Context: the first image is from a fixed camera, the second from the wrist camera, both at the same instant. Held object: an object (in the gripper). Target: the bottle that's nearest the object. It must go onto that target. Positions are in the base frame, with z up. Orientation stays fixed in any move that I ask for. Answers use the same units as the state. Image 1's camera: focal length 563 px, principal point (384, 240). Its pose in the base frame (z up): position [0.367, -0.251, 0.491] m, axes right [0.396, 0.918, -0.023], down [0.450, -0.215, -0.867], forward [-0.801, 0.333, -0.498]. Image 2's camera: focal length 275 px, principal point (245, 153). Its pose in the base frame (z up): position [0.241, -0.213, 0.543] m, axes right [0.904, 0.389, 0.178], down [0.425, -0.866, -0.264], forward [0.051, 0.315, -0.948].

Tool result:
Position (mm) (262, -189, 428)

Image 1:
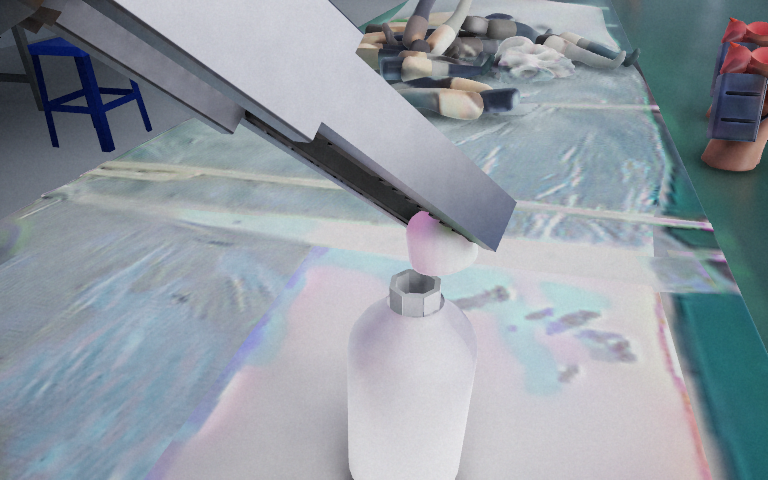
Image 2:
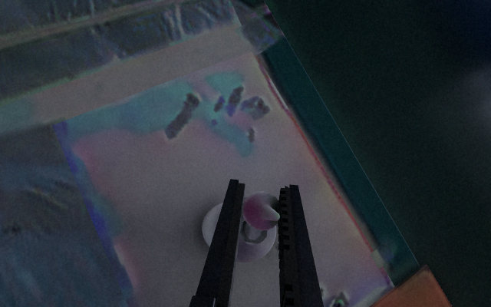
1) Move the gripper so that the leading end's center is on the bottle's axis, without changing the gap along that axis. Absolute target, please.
(264, -198, 428)
